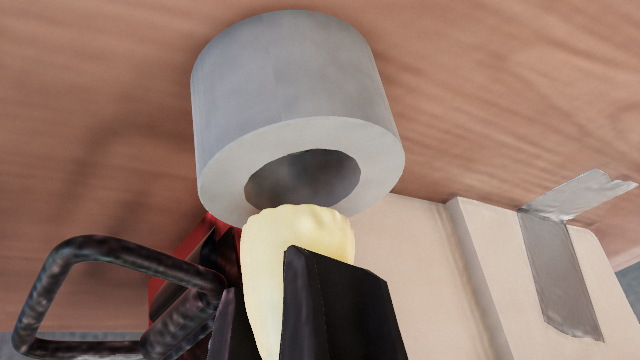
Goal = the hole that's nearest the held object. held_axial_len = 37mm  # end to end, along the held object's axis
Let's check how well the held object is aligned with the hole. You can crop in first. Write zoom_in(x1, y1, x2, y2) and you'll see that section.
zoom_in(200, 60, 410, 270)
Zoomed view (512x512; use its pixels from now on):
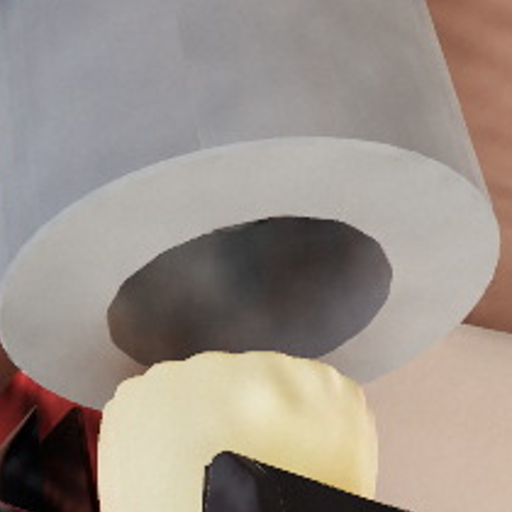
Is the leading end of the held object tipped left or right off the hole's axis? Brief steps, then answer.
Leading end at [242, 414]
10 mm back along its center line: [239, 495]
If it were straight, that would be at [257, 494]
The difference has a component of 17.6 px left
At about 9.12 px/mm, that's 17.6 / 9.12 = 1.9 mm
Its tail end leans asin(1.9 / 10) = 11° that way, so its leading end points right
Answer: right
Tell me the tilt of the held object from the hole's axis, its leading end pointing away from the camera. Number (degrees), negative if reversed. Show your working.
Leading end at [242, 414]
10 mm back along its center line: [239, 495]
If it were straight, that would be at [257, 494]
The difference has a component of 1.2 px toward the camera
At about 3.55 px/mm, that's 1.2 / 3.55 = 0.3 mm
Its tail end leans asin(0.3 / 10) = 2° that way, so its leading end points away from the camera
Answer: +2
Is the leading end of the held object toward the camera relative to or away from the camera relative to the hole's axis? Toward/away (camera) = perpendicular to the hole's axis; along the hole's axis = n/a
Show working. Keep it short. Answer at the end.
Leading end at [242, 414], hole at [254, 304]
Gap along the axis ≈ 8.8 mm
Pushed straight in, it lands at [230, 347]
Its miss has a component of 38.5 px away from the camera
Scale that way ≈ 4.37 px/mm
Offset = 38.5 / 4.37 = 8.8 mm
Answer: away
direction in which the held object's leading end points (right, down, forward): [0.01, -0.84, 0.54]
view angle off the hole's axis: 59 degrees
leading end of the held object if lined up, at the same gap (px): [267, 372]
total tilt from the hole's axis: 11 degrees
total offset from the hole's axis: 9.5 mm
